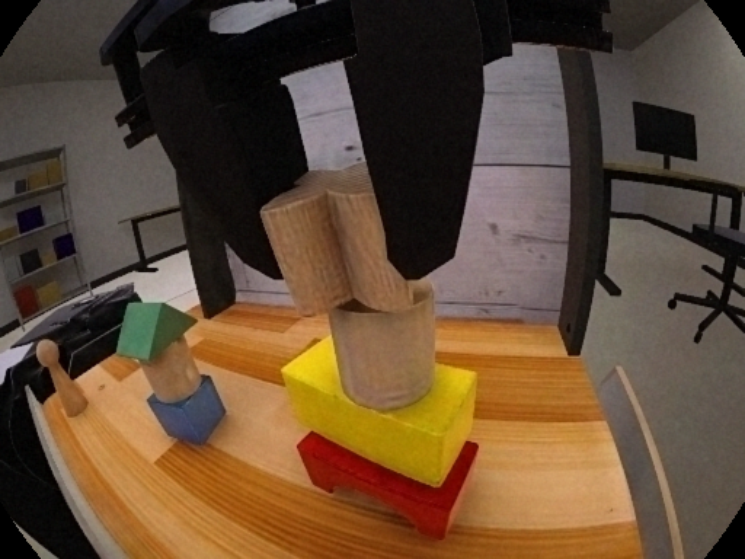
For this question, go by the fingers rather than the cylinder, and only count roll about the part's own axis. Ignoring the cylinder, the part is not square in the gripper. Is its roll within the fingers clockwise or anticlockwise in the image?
Anticlockwise
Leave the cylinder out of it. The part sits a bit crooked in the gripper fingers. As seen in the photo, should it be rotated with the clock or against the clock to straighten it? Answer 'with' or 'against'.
with
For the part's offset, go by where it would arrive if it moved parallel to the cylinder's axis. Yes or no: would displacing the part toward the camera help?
No
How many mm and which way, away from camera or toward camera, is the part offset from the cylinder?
5.9 mm toward the camera.
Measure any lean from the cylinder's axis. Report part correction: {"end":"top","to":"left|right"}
{"end":"top","to":"right"}
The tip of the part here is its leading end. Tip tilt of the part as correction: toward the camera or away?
As correction, the tip should be tilted 15° toward the camera.
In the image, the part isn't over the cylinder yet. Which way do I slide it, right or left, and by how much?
Right, 5.2 mm
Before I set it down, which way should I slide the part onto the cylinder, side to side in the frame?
Right
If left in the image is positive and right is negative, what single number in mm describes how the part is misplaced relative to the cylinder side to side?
+5.2 mm
